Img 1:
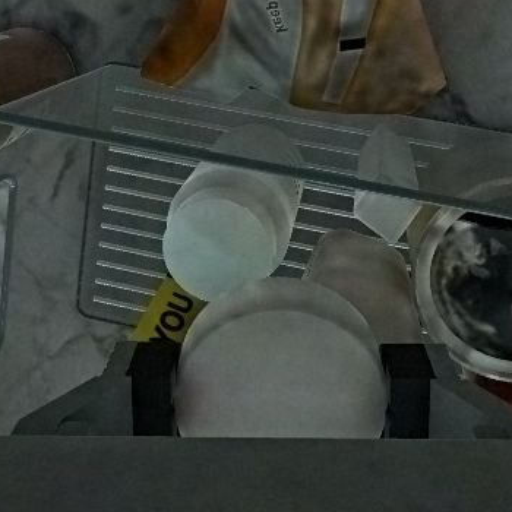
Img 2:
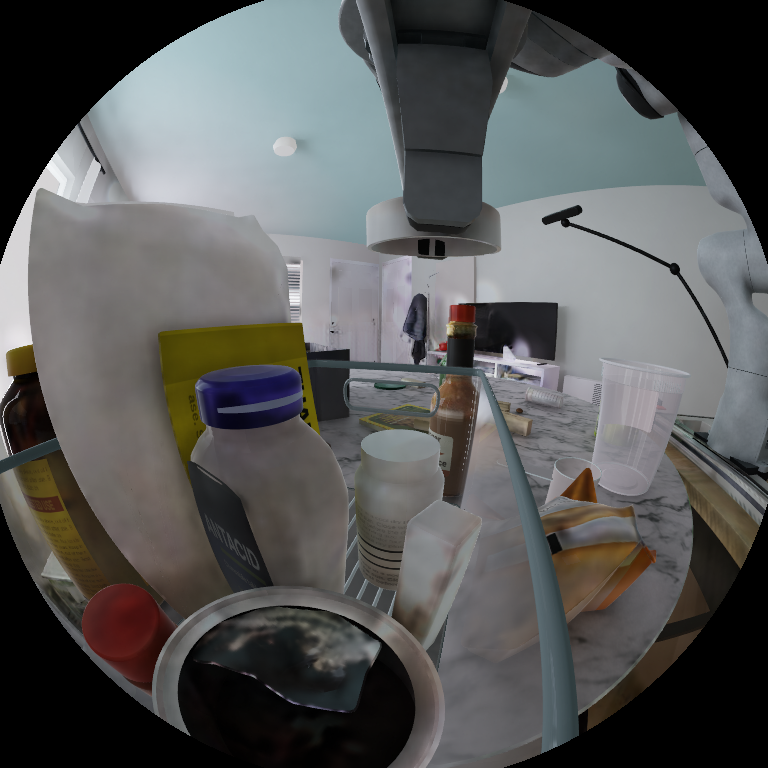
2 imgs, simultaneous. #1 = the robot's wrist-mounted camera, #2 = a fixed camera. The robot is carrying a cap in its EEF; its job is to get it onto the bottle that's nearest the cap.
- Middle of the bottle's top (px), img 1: (216, 251)
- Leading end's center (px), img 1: (279, 368)
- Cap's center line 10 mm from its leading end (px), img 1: (280, 396)
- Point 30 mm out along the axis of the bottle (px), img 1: (197, 291)
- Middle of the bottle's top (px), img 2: (400, 443)
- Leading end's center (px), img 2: (434, 248)
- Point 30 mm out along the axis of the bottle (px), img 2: (402, 386)
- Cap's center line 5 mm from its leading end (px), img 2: (433, 235)
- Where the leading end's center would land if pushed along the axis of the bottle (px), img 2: (425, 478)
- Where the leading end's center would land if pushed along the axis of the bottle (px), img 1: (310, 224)
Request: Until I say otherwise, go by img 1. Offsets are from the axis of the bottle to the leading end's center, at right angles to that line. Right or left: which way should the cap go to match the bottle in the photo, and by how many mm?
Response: Left, 28 mm
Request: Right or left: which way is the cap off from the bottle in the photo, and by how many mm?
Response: Right, 28 mm
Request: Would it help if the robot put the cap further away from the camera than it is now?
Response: Yes
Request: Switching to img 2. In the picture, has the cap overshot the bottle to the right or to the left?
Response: It has overshot to the right.
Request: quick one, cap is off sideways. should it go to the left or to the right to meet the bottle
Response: to the left
